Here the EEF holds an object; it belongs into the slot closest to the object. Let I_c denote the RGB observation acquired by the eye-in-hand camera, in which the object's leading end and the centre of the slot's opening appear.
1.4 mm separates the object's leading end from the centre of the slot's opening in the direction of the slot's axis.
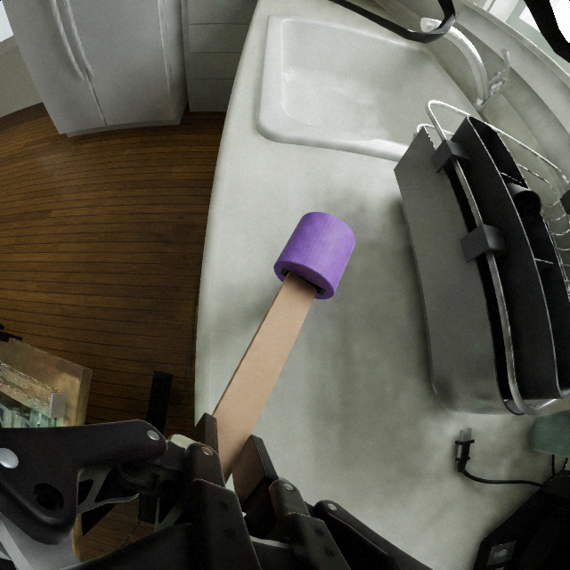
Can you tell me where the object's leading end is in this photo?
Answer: (302, 281)
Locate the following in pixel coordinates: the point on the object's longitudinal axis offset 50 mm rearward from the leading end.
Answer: (270, 347)
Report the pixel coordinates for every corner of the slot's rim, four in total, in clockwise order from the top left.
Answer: (286, 269), (322, 288), (318, 293), (283, 275)
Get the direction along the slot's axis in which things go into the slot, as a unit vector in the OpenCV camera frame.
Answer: [0.44, -0.82, 0.36]
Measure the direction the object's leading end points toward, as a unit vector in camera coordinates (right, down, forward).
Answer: [0.39, -0.74, 0.55]
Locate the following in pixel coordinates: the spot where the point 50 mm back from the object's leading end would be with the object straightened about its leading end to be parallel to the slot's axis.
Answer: (267, 350)
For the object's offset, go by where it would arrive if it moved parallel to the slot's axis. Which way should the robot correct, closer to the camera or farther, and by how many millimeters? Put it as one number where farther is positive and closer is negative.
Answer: +2.8 mm
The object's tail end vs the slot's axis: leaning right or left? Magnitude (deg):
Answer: Right, 1°
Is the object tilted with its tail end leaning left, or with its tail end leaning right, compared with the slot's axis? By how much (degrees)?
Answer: Right, 1°
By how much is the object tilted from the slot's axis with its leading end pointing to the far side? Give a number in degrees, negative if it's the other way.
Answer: 12
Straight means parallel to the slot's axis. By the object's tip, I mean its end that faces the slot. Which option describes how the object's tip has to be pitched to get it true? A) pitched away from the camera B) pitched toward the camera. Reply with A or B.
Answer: B
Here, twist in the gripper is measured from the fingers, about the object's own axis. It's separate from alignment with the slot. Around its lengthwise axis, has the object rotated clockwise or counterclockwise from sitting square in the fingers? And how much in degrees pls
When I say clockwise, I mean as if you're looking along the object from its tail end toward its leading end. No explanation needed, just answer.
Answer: Clockwise, 1°
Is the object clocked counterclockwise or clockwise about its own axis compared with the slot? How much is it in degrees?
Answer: Clockwise, 14°
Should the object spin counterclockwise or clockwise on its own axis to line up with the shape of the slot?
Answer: Counterclockwise
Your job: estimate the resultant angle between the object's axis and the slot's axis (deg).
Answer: 12°
